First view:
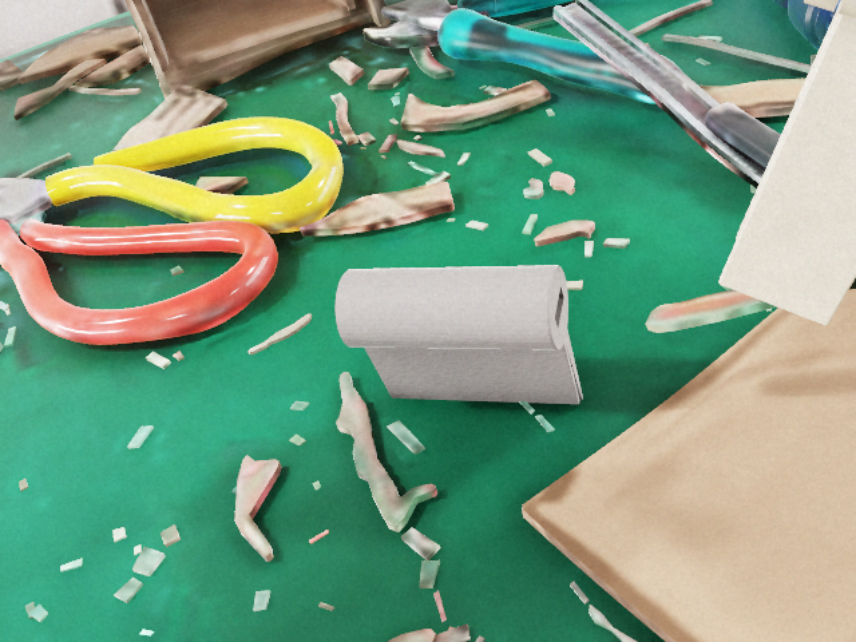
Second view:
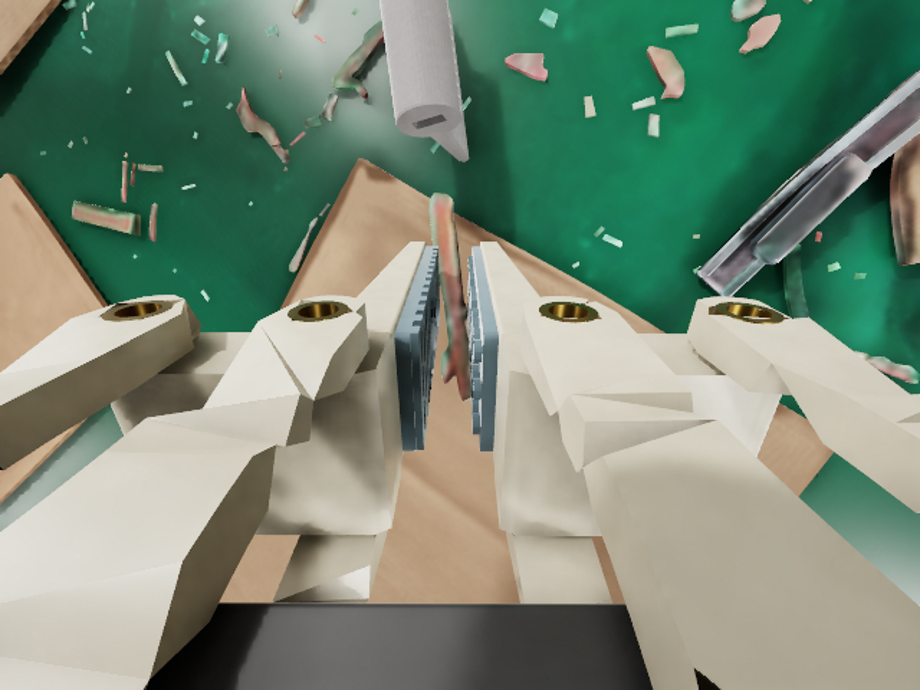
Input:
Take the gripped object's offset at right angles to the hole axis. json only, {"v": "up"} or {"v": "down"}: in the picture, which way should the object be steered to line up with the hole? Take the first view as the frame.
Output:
{"v": "up"}
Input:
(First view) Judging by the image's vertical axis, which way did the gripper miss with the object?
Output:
Down
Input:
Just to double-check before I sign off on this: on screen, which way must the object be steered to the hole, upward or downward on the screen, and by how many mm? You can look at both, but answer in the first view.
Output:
Upward, 3 mm
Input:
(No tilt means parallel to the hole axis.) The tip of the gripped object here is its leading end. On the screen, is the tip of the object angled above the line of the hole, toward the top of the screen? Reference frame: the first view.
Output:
No
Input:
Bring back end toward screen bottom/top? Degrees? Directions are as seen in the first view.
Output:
Toward screen bottom, 13°
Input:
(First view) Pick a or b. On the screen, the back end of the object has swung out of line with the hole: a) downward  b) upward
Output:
b
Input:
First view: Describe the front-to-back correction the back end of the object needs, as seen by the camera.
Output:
Leaning away from the camera
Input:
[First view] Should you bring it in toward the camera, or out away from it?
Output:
In toward the camera
